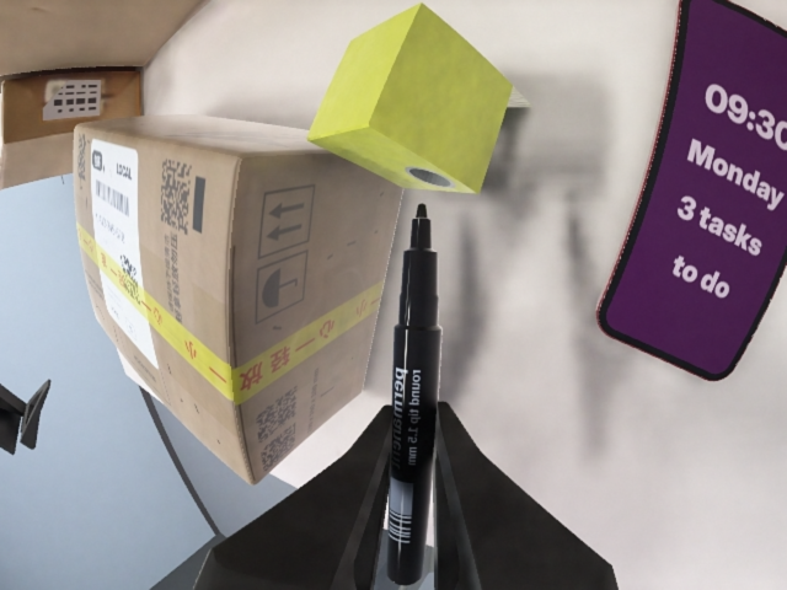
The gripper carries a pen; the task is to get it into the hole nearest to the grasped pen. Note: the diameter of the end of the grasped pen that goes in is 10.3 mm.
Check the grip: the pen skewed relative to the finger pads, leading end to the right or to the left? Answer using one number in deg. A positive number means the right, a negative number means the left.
-0.1

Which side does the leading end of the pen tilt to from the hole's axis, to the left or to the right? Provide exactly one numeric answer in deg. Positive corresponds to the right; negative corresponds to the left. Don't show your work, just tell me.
-17.5

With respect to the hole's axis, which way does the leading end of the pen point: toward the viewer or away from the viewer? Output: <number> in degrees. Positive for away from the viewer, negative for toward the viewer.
1.7
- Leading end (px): [422, 201]
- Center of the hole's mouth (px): [430, 177]
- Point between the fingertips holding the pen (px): [414, 418]
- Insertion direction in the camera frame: [0.33, -0.94, -0.08]
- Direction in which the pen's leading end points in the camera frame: [0.03, -1.00, -0.05]
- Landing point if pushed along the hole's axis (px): [429, 181]
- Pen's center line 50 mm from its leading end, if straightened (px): [366, 359]
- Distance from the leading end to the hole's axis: 4.0 mm
